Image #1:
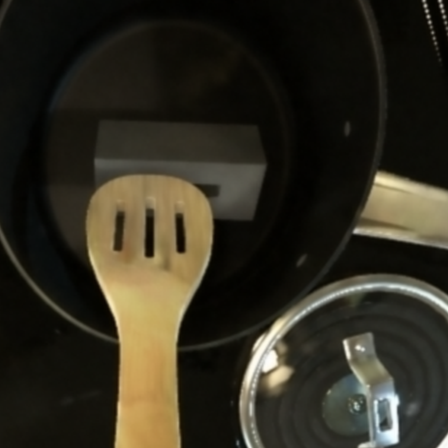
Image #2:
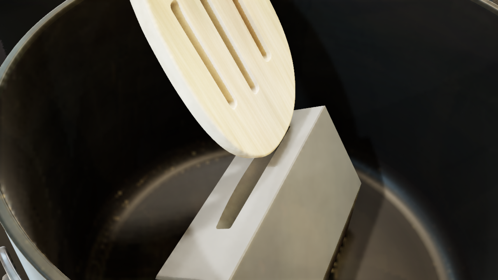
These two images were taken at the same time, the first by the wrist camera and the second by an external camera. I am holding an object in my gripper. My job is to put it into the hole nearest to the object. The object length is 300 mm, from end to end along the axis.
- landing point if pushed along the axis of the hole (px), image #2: [285, 153]
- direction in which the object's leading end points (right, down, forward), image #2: [0.43, 0.77, 0.47]
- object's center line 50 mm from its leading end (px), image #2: [213, 17]
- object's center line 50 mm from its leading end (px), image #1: [150, 236]
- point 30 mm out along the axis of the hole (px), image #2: [214, 107]
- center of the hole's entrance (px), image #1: [168, 191]
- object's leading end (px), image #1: [150, 179]
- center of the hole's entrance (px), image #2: [253, 173]
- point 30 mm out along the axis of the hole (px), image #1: [169, 223]
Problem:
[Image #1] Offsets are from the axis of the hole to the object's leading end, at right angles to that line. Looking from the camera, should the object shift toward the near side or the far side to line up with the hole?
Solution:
Far side
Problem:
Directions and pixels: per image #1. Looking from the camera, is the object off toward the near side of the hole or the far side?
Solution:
Near side
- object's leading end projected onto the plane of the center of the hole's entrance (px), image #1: [150, 172]
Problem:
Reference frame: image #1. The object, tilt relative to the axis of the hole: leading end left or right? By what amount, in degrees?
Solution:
0°
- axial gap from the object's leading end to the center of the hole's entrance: 6.6 mm
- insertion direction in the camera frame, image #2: [0.44, 0.77, 0.46]
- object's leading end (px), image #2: [277, 139]
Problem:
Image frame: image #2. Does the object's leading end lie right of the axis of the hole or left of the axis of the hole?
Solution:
right
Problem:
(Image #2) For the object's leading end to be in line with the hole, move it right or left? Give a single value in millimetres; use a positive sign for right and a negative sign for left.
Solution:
-13.8
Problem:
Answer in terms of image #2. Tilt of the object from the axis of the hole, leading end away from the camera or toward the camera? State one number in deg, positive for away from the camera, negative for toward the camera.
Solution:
0
